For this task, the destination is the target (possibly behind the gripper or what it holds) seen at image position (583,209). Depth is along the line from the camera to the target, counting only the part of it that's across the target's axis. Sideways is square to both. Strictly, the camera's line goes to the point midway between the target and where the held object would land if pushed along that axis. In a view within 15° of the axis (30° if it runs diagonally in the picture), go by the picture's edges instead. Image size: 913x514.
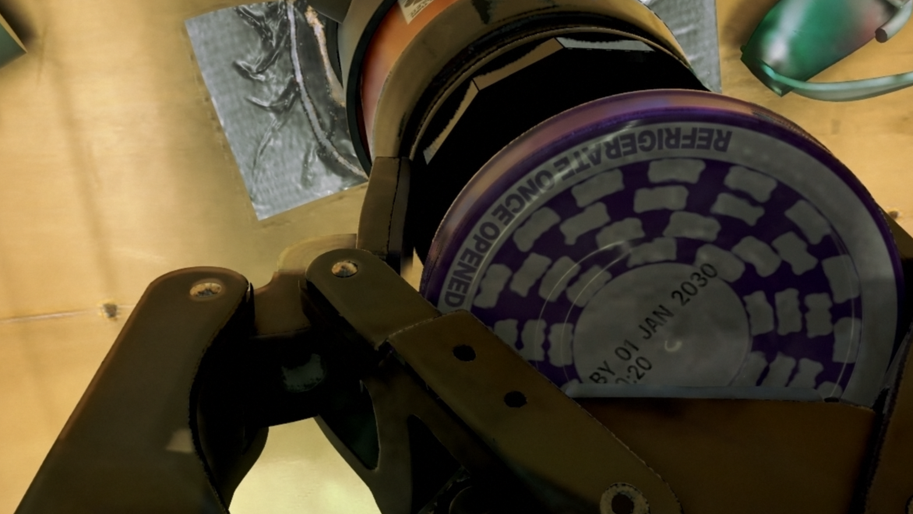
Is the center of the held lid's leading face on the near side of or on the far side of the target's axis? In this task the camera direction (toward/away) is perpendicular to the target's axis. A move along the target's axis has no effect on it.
far side

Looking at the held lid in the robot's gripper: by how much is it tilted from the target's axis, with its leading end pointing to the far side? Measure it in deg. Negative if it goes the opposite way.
9.2

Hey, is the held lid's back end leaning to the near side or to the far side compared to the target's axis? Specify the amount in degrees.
9.2° to the near side

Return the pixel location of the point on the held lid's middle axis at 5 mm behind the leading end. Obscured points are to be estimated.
[654, 332]

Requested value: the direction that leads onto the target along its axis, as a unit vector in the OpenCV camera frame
[-0.12, -0.45, 0.88]

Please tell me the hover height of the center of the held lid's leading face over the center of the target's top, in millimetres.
33.6

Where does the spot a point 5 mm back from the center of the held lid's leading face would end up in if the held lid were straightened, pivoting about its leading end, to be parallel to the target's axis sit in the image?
[659, 335]

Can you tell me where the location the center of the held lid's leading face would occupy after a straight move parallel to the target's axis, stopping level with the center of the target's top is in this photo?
[582, 217]

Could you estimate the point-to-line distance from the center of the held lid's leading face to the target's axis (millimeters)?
1.6
